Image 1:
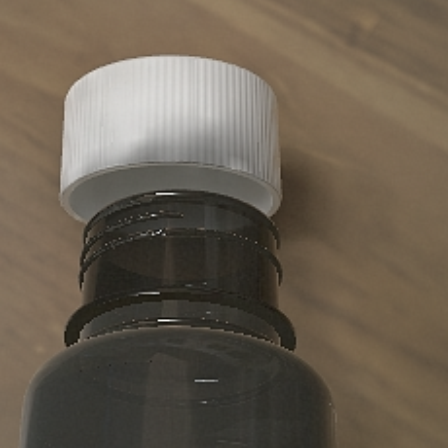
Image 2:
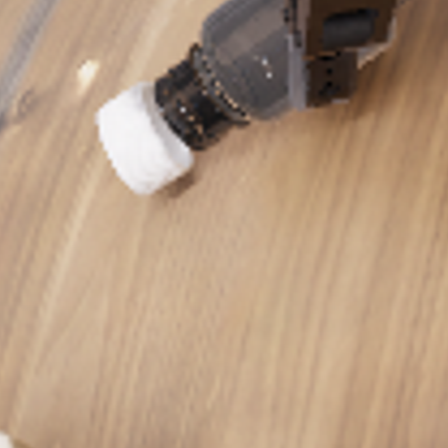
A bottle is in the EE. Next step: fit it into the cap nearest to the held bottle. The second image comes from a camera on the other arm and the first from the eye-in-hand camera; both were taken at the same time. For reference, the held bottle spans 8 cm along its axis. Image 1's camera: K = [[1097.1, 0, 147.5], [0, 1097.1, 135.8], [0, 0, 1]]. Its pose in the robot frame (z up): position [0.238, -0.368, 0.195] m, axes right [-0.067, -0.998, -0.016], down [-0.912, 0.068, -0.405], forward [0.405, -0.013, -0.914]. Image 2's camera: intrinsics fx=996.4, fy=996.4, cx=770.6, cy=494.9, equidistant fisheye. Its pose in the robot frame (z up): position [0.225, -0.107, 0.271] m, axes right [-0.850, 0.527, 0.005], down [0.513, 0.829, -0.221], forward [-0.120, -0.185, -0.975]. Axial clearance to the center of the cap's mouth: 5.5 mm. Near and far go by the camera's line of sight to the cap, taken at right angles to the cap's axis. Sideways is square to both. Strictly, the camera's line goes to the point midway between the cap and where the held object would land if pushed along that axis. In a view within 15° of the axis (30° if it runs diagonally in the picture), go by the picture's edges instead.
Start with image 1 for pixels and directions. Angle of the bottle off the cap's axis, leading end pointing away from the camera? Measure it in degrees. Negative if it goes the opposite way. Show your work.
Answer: If it were straight, the bottle would be seen about 71° from end-on
It's seen about 61° from end-on
Its tail end leans 71 - 61 = 10° towards the camera, so its leading end points away from the camera
Final answer: 10
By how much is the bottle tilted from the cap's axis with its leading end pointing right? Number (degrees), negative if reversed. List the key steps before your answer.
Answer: Leading end at x=181, y=238
30 mm back along its center line: x=178, y=413
If it were straight, that would be at x=181, y=423
The difference has a component of 2.8 px left
At about 6.58 px/mm, that's 2.8 / 6.58 = 0.4 mm
Its tail end leans asin(0.4 / 30) = 1° that way, so its leading end points right
Final answer: 1
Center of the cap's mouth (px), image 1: x=170, y=203
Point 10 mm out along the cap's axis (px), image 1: x=170, y=261
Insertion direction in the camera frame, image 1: [0.01, -0.91, 0.41]
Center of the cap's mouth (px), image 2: x=166, y=124
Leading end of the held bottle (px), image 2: x=180, y=115
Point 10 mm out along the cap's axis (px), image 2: x=190, y=110
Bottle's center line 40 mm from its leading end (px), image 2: x=269, y=48
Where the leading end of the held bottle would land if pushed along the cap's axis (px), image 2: x=168, y=123
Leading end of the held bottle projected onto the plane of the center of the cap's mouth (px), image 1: x=181, y=206
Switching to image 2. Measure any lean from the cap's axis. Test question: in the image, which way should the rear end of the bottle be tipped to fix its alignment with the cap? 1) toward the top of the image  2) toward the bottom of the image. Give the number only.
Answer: 2
